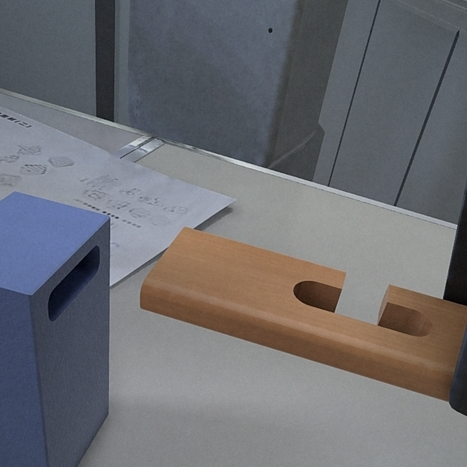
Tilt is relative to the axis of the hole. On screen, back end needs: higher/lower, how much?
Higher, 1.5°
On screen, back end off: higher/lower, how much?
Lower, 1.5°
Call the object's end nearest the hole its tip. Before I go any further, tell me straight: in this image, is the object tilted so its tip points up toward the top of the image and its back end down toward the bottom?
Yes
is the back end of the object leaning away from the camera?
no
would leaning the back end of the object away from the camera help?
yes
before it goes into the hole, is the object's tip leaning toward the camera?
no
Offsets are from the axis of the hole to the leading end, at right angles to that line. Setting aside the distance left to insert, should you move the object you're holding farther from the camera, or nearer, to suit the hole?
Farther
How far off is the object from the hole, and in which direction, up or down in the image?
9.4 mm up
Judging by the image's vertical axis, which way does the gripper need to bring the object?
Down
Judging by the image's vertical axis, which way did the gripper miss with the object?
Up
